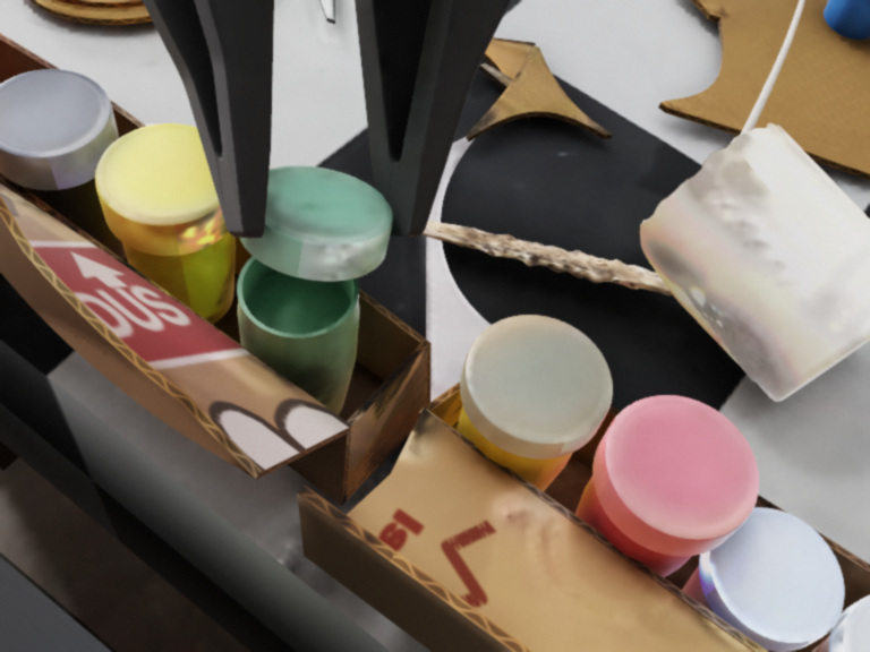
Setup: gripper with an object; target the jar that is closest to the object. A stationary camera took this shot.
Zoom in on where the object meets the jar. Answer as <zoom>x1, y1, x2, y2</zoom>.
<zoom>190, 120, 460, 390</zoom>
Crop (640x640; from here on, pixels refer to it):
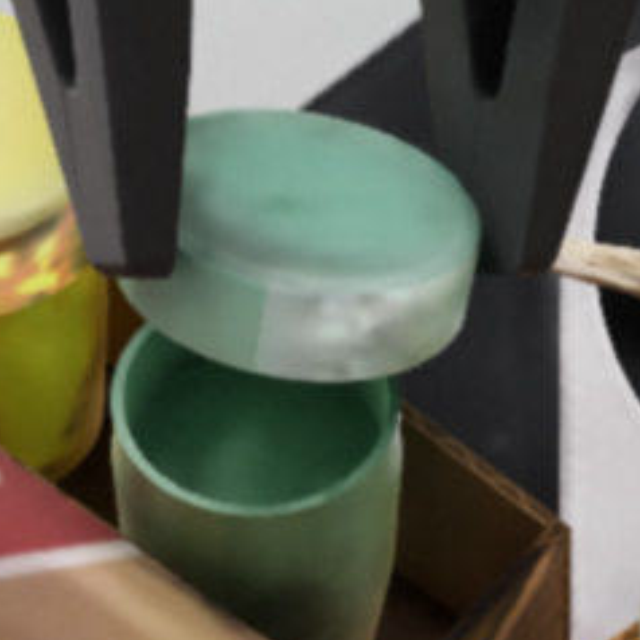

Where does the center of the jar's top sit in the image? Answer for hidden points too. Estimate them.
[256, 395]

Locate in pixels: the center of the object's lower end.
[291, 281]

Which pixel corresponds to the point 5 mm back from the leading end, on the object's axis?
[299, 232]

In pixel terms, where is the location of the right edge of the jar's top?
[401, 394]

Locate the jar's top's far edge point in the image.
[256, 281]

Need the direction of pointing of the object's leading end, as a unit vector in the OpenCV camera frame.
[-0.22, 0.78, 0.58]

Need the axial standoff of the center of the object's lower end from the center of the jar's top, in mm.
7.5

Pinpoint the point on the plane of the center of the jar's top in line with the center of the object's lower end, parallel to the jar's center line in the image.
[291, 332]

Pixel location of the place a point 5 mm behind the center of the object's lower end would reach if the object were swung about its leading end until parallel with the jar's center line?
[291, 245]

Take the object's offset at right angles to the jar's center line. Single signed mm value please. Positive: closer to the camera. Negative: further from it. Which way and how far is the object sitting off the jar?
-6.9

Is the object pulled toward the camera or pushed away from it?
pushed

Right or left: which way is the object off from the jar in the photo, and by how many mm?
Right, 3.1 mm

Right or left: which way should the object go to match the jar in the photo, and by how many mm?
Left, 3.1 mm

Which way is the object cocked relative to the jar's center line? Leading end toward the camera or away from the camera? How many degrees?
19 degrees toward

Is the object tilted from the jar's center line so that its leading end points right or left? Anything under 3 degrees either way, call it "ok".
Left
